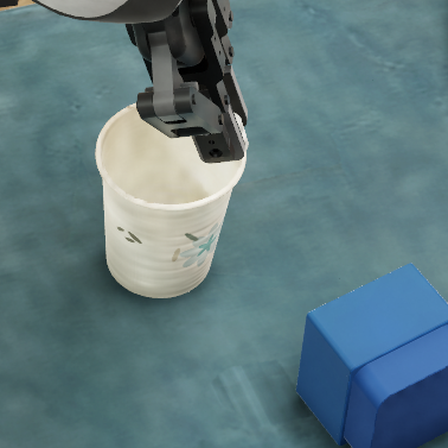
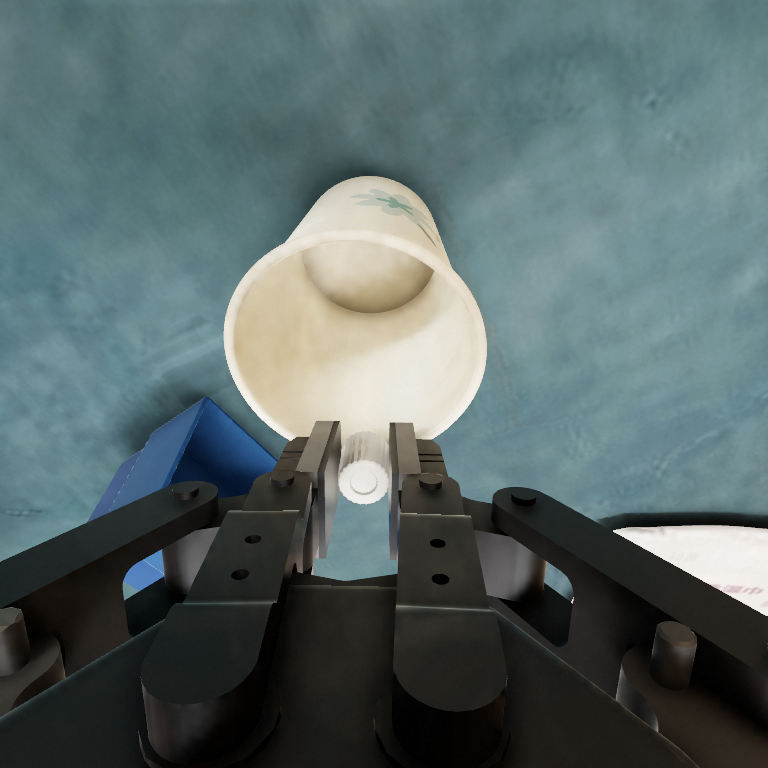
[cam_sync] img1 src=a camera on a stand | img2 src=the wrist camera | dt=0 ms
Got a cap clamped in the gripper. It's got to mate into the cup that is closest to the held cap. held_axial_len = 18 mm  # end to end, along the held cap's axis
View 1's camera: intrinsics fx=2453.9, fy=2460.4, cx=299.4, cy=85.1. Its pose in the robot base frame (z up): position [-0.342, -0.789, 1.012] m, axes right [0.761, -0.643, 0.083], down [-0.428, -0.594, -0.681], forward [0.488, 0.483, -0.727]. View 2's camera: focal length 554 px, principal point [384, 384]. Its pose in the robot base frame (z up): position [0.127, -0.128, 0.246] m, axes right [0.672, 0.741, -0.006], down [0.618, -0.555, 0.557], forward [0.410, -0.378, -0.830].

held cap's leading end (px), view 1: [233, 146]
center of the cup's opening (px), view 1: [171, 152]
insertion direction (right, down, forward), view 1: [-0.08, 0.68, 0.73]
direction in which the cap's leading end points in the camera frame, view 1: [0.16, 0.69, 0.71]
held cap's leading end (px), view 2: [365, 453]
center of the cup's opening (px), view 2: [355, 359]
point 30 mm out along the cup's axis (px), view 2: [348, 425]
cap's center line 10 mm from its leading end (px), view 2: [364, 469]
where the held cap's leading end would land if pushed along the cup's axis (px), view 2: [366, 442]
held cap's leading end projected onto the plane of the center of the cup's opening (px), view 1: [232, 153]
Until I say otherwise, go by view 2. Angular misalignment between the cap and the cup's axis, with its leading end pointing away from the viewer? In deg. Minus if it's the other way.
14
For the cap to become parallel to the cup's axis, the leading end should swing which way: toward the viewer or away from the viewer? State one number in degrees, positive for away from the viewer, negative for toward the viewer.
-14
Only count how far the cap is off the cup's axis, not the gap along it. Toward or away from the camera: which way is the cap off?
Away from the camera
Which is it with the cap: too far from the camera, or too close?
Too far from the camera, 29.8 mm.
